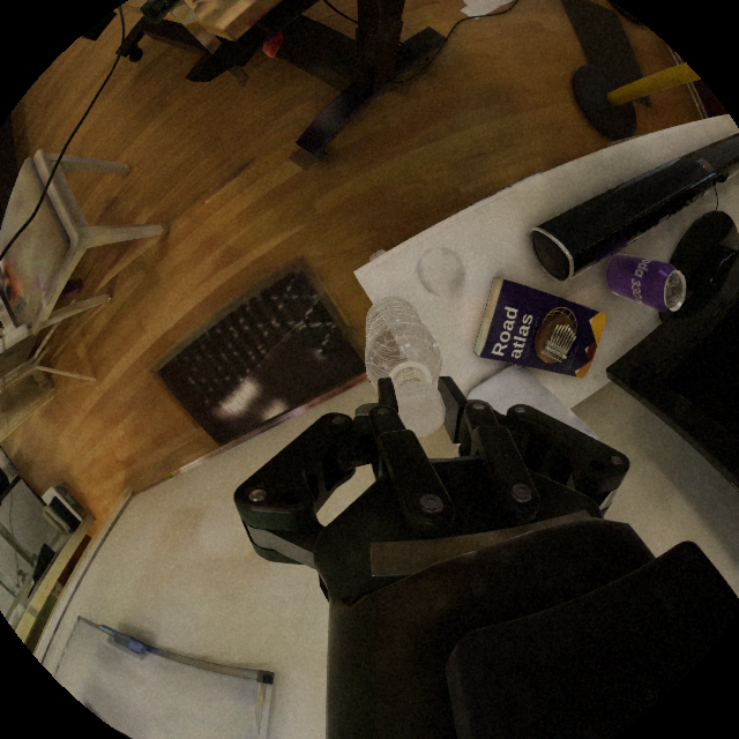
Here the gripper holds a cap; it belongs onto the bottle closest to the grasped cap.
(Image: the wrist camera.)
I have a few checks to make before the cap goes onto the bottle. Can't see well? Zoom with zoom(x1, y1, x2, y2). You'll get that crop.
zoom(360, 330, 490, 460)
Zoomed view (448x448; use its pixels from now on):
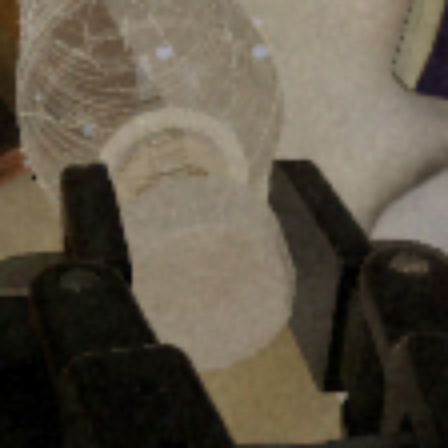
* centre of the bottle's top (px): [179, 211]
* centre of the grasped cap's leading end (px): [192, 251]
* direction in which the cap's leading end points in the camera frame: [-0.02, -0.50, 0.87]
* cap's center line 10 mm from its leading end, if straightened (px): [201, 284]
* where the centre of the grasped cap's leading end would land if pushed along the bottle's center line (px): [166, 159]

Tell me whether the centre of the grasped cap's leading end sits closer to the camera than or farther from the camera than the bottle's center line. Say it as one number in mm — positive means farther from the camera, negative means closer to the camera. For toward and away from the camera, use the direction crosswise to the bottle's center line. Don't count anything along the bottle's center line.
-11.6

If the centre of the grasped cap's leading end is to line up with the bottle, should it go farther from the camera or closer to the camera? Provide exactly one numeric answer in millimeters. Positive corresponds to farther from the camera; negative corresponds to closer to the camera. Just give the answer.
11.6

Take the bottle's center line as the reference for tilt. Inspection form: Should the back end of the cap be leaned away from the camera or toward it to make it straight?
The back end should be leaned 6° toward the camera.
